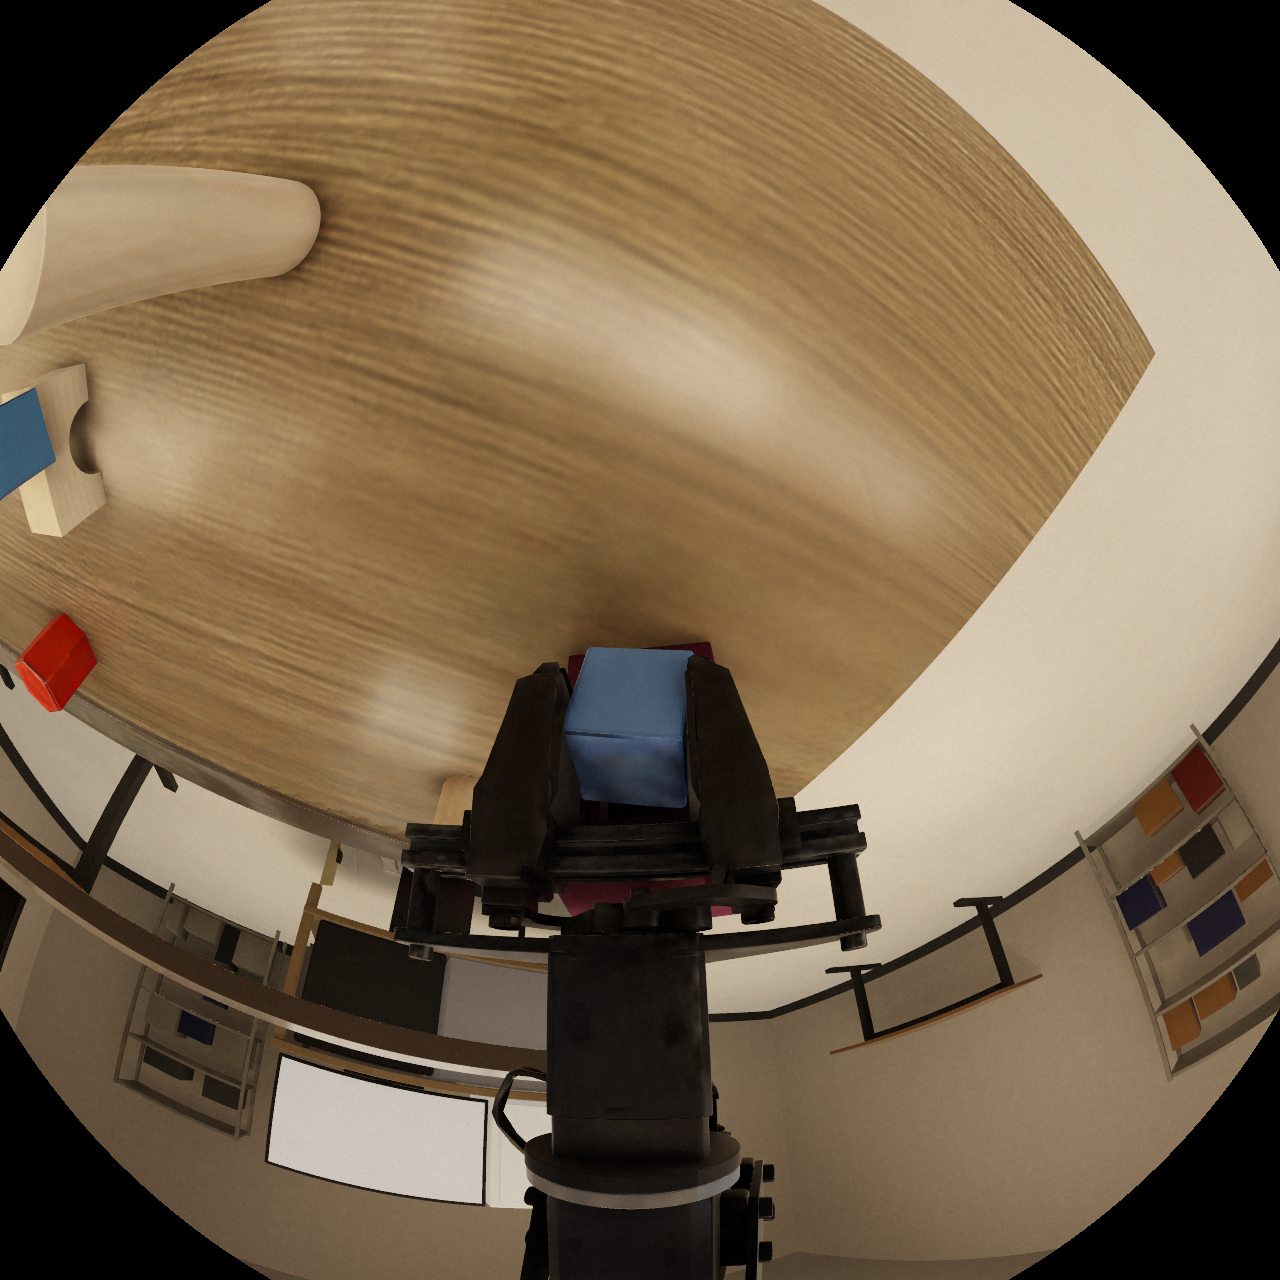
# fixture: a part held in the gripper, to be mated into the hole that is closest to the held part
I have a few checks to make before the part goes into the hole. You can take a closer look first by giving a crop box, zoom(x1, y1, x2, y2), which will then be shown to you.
zoom(540, 660, 740, 860)
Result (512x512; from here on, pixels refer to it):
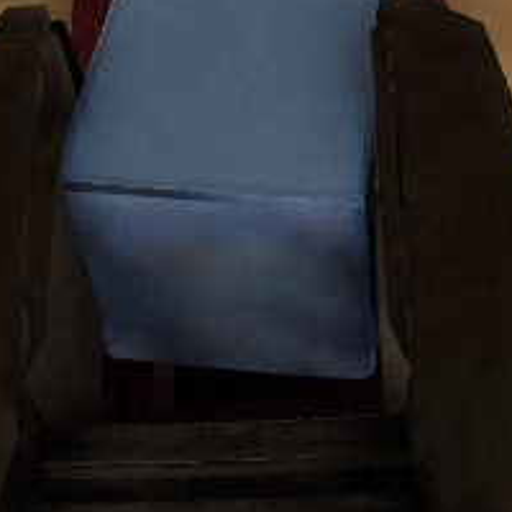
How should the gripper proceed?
Roll the part 12° counterclockwise, as seen from its back end. Shift the part 2 mm right and 1 mm closer to the camera. Then guide it straight in.
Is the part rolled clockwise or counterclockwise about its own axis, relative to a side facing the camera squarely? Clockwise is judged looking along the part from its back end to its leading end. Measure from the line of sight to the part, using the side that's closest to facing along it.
clockwise
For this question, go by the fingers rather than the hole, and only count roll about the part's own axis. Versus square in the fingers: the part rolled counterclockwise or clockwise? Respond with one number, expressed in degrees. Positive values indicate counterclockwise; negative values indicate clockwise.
-10
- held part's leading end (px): (259, 261)
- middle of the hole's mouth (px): (284, 284)
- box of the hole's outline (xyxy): [154, 170, 432, 410]
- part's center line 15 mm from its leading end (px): (244, 173)
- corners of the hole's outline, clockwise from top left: (156, 194), (398, 170), (432, 384), (154, 410)
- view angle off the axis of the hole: 36°
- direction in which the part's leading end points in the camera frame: [0.10, 0.76, 0.64]
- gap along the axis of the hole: 3 mm
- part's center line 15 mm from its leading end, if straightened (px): (245, 171)
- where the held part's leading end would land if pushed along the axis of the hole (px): (262, 280)
